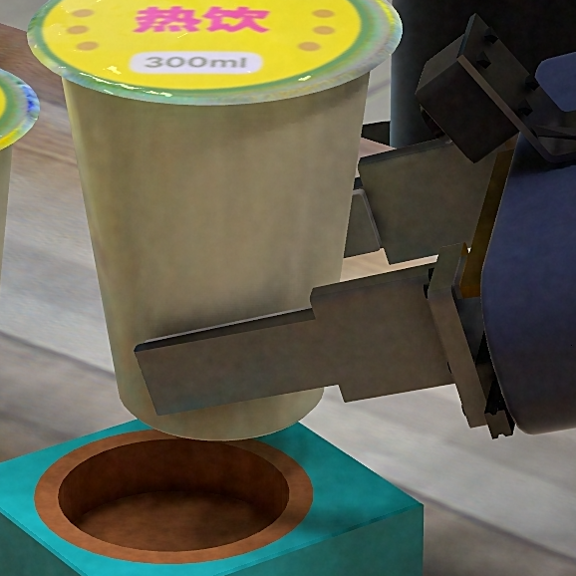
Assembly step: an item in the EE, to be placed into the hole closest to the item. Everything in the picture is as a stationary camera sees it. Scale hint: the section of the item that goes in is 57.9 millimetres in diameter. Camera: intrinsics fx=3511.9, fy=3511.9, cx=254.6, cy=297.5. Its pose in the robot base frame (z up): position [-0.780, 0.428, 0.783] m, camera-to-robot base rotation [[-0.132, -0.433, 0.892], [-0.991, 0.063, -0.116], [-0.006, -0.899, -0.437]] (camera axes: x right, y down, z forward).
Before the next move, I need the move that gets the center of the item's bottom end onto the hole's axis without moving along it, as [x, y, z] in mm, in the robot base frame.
[-21.1, 15.3, 0.0]
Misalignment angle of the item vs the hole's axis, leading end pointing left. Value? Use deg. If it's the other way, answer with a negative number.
0
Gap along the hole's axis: 17.5 mm
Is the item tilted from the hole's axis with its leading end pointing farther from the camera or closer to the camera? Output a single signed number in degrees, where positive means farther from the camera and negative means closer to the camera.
1
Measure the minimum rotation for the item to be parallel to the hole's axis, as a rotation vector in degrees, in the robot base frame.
[0, 1, 0]
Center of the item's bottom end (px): [221, 393]
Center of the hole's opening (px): [173, 493]
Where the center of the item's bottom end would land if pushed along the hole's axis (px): [222, 451]
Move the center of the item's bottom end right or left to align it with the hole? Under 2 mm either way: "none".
Left
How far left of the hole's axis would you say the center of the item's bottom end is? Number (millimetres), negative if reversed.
-12.9
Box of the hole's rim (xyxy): [58, 438, 289, 551]
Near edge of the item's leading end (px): [222, 443]
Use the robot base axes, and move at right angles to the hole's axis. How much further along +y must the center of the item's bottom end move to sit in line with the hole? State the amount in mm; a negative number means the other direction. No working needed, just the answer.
15.3
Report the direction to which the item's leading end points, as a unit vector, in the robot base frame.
[0.02, -0.01, -1.00]
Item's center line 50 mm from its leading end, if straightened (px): [219, 221]
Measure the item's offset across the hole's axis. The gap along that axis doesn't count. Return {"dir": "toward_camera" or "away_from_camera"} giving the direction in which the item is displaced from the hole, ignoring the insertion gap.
{"dir": "away_from_camera"}
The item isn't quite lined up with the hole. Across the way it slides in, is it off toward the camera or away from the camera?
away
